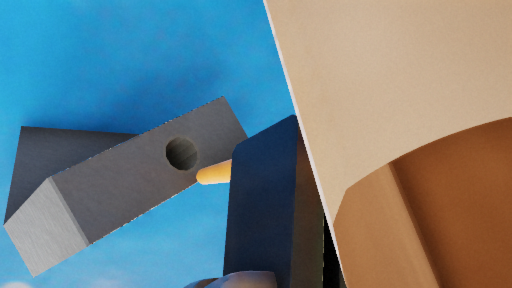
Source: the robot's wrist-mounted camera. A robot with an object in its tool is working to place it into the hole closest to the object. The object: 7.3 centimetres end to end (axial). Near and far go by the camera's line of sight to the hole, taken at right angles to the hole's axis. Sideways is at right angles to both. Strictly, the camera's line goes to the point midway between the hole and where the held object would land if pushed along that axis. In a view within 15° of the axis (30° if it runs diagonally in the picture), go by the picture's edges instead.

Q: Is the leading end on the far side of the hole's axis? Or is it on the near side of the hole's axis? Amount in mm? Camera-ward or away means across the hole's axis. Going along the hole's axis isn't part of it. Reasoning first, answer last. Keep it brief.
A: Leading end at (202, 176), hole at (181, 153)
Gap along the axis ≈ 0.9 mm
Pushed straight in, it lands at (200, 177)
Its miss has a component of 2.7 px to the far side
Scale that way ≈ 3.36 px/mm
Offset = 2.7 / 3.36 = 0.8 mm
=> Far side, 0.8 mm
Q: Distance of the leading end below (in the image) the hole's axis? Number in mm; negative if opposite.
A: 7.7
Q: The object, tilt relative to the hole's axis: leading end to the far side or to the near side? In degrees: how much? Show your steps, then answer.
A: Leading end at (202, 176)
10 mm back along its center line: (222, 172)
If it were straight, that would be at (221, 165)
The difference has a component of 2.9 px to the near side
At about 3.46 px/mm, that's 2.9 / 3.46 = 0.8 mm
Its back end leans asin(0.8 / 10) = 5° that way, so its leading end points to the far side
=> Far side, 5°
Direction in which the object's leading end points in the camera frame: [-0.56, 0.15, 0.81]
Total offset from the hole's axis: 7.7 mm
